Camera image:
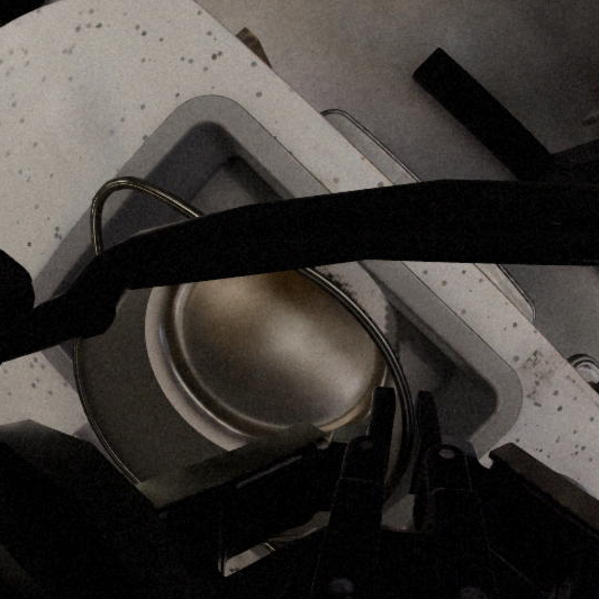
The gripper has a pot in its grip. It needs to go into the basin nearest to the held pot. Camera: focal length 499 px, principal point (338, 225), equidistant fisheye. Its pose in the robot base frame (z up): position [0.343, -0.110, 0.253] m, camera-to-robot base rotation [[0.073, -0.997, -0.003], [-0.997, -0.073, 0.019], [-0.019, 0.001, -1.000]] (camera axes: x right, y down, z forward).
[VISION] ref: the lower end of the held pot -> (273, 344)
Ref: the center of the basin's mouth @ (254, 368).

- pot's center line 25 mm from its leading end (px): (255, 369)
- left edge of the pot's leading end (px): (173, 333)
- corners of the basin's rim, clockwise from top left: (205, 109), (509, 401), (308, 573), (32, 316)
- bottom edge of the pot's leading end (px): (283, 436)
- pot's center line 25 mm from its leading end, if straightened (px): (265, 358)
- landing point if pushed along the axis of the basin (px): (282, 330)
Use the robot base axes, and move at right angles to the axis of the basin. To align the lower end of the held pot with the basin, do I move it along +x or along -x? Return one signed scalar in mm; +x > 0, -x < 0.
-22
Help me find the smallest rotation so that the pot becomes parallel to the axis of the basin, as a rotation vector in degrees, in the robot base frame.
[9, 12, 0]
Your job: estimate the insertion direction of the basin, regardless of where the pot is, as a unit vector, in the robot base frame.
[0.00, 0.00, -1.00]
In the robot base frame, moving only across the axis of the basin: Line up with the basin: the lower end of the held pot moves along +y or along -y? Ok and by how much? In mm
+y, 14 mm
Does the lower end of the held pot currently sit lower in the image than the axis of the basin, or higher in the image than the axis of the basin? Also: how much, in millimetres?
higher, 21 mm
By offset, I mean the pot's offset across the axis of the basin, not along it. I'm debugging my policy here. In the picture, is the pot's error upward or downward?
Upward
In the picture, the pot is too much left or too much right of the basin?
Too much right
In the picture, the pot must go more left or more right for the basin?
More left
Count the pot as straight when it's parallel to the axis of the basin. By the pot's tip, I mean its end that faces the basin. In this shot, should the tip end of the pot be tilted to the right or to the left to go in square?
It should be tilted to the left.
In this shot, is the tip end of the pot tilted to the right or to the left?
It's tilted to the right.
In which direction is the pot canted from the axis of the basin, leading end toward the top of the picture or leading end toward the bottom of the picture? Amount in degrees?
up, 11.7°
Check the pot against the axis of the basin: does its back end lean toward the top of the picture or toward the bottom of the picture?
down
